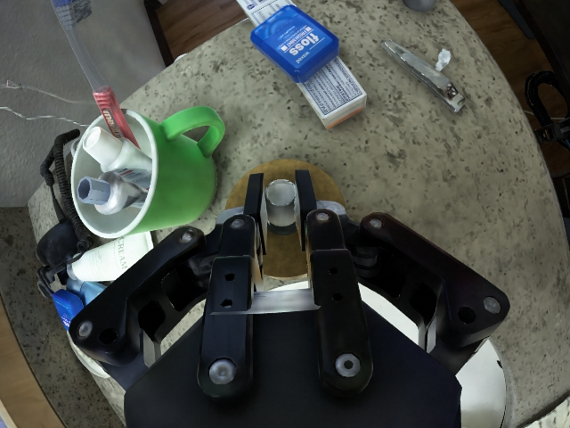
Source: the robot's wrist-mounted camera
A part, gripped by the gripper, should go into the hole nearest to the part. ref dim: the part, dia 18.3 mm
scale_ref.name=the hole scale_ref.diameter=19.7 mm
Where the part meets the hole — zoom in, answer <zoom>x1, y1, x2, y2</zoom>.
<zoom>220, 150, 320, 250</zoom>
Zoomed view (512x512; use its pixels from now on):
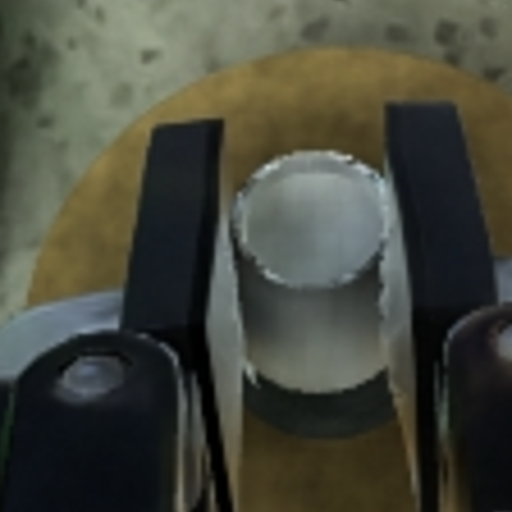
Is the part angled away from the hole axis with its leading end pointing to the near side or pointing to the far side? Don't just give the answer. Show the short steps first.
Leading end at [321, 314]
10 mm back along its center line: [316, 267]
If it were straight, that would be at [311, 284]
The difference has a component of 15.4 px to the far side
At about 9.89 px/mm, that's 15.4 / 9.89 = 1.6 mm
Its rear end leans asin(1.6 / 10) = 9° that way, so its leading end points to the near side
Final answer: Near side
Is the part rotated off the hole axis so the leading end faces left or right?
Left
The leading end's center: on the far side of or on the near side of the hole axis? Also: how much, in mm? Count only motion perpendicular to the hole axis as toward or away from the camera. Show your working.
Leading end at [321, 314], hole at [329, 331]
Gap along the axis ≈ 8.6 mm
Pushed straight in, it lands at [328, 337]
Its miss has a component of 5.8 px to the near side
Scale that way ≈ 8.9 px/mm
Offset = 5.8 / 8.9 = 0.7 mm
Final answer: Near side, 0.7 mm
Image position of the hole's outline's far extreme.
[303, 249]
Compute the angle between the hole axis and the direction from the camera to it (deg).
17°
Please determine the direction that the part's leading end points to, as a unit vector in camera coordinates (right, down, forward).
[0.04, 0.44, 0.89]
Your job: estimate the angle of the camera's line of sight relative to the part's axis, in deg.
27°
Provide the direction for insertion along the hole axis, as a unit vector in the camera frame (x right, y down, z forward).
[0.08, 0.28, 0.96]
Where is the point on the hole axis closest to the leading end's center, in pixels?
[321, 307]
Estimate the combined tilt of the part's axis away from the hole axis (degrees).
10°
